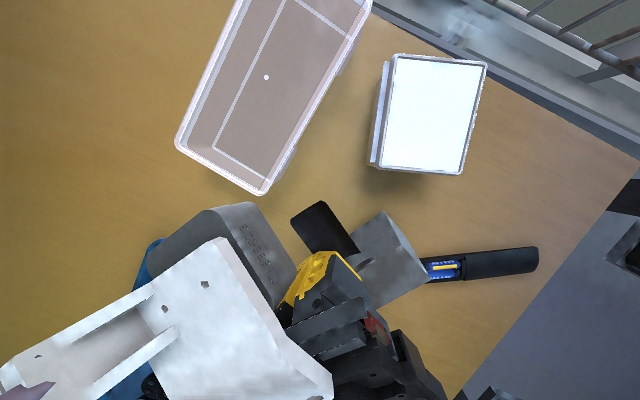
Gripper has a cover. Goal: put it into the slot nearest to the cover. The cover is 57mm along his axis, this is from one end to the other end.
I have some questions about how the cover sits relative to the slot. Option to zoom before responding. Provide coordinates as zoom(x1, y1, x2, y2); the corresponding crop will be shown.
zoom(260, 170, 390, 300)
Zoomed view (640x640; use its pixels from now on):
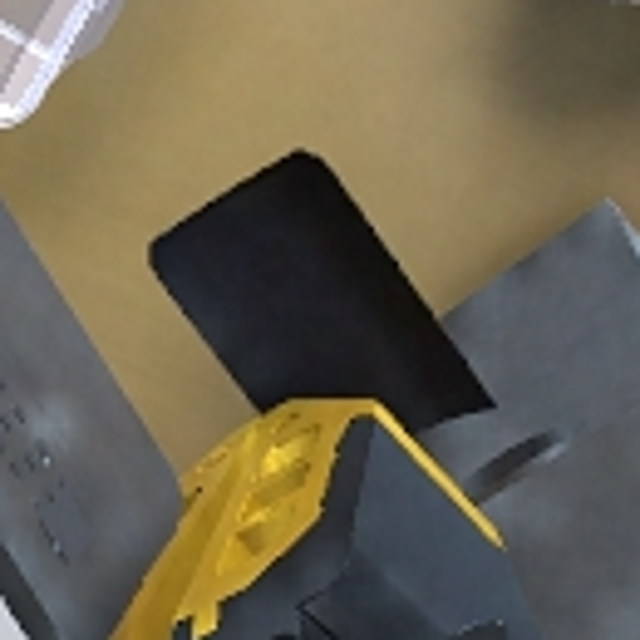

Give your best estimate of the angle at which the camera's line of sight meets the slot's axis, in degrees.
60°

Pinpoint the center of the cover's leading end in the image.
(408, 444)

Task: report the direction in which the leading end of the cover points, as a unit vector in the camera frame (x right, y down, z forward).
[0.57, 0.80, 0.18]

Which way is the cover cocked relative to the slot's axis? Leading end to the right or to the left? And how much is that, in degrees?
left, 6°

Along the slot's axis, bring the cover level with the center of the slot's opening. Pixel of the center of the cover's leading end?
(462, 501)

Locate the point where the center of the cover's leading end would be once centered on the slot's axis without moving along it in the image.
(443, 411)

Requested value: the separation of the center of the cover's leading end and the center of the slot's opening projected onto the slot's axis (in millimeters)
15.1 mm

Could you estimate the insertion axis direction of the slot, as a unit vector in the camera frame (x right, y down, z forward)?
[0.66, 0.73, 0.15]

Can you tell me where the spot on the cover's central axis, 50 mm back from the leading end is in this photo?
(246, 225)

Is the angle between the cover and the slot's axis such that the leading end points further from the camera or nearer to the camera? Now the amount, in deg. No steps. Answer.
further, 2°

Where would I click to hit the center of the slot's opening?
(496, 469)
